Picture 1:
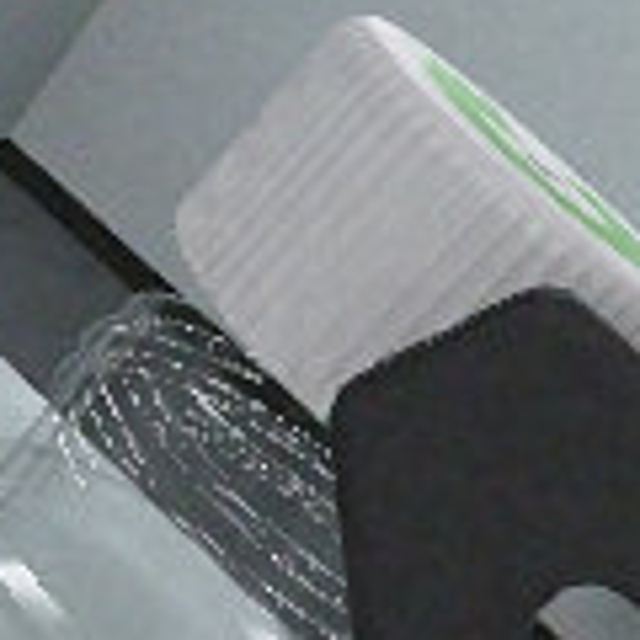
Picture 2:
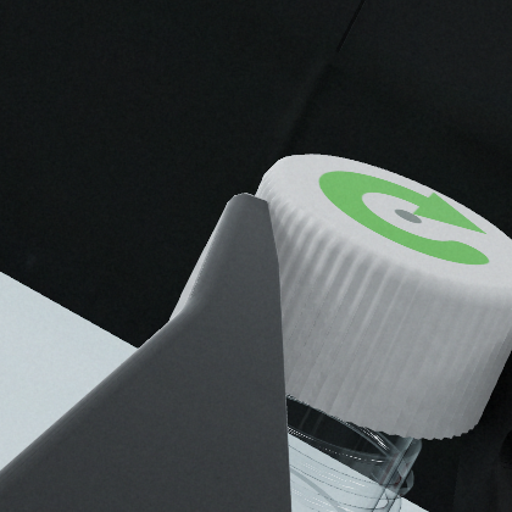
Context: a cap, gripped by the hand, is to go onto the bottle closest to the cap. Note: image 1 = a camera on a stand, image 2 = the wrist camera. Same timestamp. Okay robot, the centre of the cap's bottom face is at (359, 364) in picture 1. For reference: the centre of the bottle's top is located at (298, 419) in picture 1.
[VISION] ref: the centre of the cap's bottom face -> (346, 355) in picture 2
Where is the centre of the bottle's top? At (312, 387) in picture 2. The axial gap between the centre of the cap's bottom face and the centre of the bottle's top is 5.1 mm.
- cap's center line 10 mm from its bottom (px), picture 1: (464, 252)
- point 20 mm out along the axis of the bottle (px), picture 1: (501, 179)
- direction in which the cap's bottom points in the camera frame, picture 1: [-0.62, 0.69, 0.38]
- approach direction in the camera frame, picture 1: [-0.60, 0.74, 0.32]
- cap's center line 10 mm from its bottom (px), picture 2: (382, 274)
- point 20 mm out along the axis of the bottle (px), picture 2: (395, 227)
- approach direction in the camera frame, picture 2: [-0.45, 0.87, 0.17]
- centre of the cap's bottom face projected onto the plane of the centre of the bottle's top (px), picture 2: (324, 395)
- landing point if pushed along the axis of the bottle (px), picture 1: (310, 423)
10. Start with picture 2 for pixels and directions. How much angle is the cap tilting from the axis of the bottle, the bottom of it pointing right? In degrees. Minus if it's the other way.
3
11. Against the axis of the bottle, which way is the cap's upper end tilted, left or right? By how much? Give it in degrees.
3° left
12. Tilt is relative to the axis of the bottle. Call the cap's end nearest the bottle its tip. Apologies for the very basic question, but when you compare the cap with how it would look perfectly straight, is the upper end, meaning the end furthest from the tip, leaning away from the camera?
No
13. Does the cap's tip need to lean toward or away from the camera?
It needs to lean toward the camera.
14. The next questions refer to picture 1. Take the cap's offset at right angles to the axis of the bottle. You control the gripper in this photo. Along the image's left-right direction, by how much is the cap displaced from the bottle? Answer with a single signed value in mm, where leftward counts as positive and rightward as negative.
-0.7 mm
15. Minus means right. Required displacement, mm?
0.7 mm
